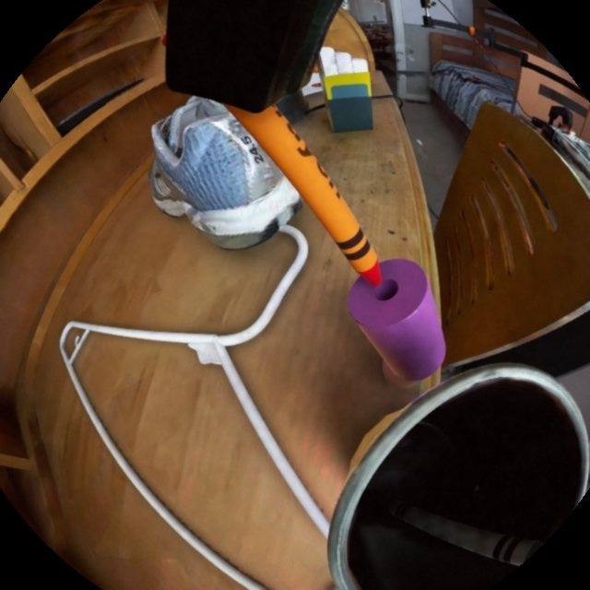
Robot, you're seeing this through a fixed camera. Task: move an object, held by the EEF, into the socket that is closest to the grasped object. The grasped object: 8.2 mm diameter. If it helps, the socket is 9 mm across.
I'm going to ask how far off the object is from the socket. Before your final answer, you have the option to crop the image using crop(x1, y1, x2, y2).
crop(310, 230, 420, 340)
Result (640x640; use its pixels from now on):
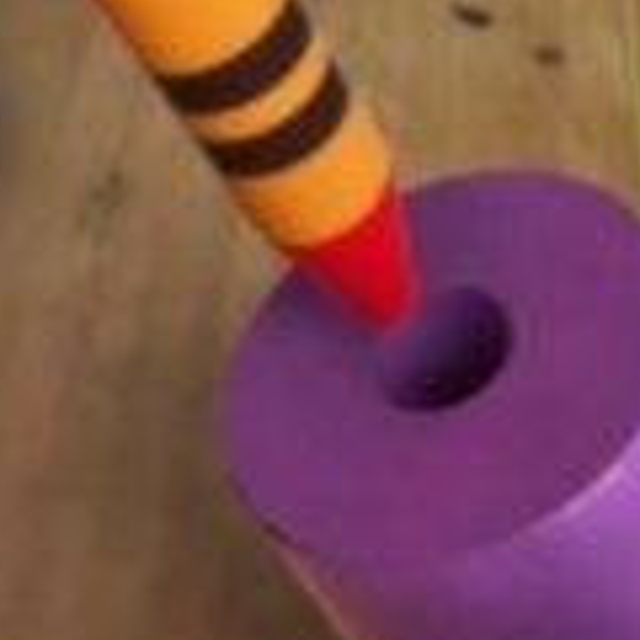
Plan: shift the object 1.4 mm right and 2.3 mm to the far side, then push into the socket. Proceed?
No. That move goes the wrong way. Swing the object's tail end 4° to the far side, pivoting on its leading end. Move the object 1.4 mm right and 2.3 mm to the near side. Then slide it straight in.
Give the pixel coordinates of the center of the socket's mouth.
[440, 348]
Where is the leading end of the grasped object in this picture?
[392, 309]
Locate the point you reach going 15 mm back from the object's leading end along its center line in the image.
[287, 135]
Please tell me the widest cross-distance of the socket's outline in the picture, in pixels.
153
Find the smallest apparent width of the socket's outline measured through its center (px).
111
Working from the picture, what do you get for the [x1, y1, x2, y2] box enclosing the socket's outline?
[369, 288, 513, 412]
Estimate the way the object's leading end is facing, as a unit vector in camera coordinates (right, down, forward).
[0.58, 0.55, 0.60]
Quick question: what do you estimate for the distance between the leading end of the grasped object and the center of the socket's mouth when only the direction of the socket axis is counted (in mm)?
2.4
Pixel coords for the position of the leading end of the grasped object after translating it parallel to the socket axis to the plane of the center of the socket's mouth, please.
[407, 335]
